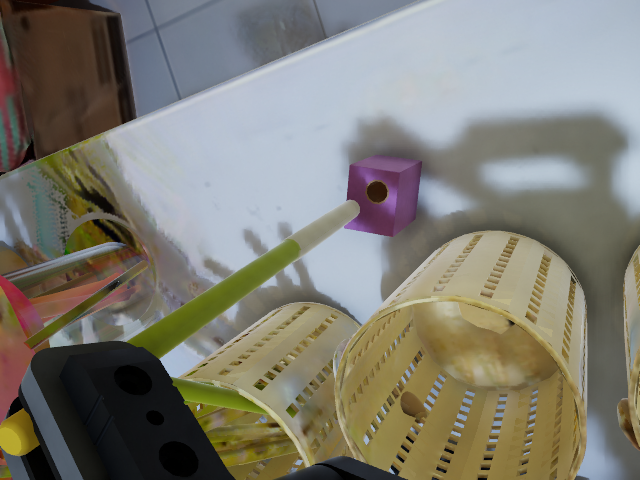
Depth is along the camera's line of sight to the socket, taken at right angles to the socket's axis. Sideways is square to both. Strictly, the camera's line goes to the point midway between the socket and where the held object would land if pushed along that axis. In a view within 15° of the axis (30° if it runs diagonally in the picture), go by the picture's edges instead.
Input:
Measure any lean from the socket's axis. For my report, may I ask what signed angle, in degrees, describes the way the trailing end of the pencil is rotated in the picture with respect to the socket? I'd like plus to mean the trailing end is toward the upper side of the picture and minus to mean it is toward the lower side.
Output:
-2°
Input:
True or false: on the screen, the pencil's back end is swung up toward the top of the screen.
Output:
False
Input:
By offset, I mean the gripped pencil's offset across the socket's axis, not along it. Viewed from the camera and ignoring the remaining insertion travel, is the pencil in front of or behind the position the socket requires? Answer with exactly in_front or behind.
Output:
behind
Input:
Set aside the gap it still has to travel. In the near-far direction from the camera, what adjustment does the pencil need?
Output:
Move it nearer the camera.
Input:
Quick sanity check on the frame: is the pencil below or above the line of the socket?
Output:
Below
